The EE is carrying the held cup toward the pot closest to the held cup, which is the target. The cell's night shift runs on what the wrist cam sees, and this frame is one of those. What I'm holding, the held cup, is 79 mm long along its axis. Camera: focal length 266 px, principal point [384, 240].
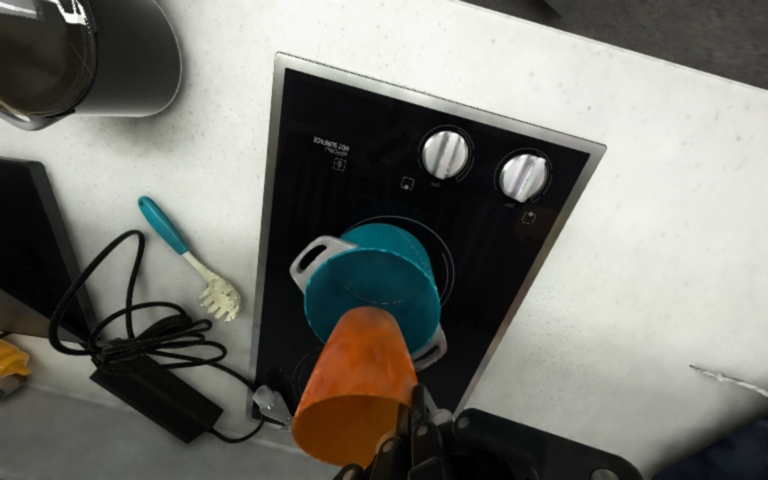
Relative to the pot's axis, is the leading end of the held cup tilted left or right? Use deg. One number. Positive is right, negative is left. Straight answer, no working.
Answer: -5.4
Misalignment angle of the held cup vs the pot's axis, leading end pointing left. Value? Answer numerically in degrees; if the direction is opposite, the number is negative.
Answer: 5.4
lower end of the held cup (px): [368, 328]
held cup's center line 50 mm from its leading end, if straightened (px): [357, 380]
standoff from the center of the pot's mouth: 5.7 mm
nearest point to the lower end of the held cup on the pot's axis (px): [370, 315]
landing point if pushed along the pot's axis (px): [368, 324]
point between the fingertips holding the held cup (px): [419, 402]
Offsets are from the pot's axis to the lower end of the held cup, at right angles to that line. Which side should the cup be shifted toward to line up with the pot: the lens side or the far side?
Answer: the lens side
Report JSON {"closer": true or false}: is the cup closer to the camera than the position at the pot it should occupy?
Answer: {"closer": false}
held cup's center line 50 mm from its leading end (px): [363, 386]
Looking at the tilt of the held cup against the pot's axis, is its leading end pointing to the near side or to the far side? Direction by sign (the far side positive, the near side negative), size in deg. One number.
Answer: -5.8
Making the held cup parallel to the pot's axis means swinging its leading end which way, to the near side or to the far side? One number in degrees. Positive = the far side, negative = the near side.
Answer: 5.8
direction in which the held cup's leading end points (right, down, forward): [0.00, -0.47, 0.88]
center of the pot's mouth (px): [371, 311]
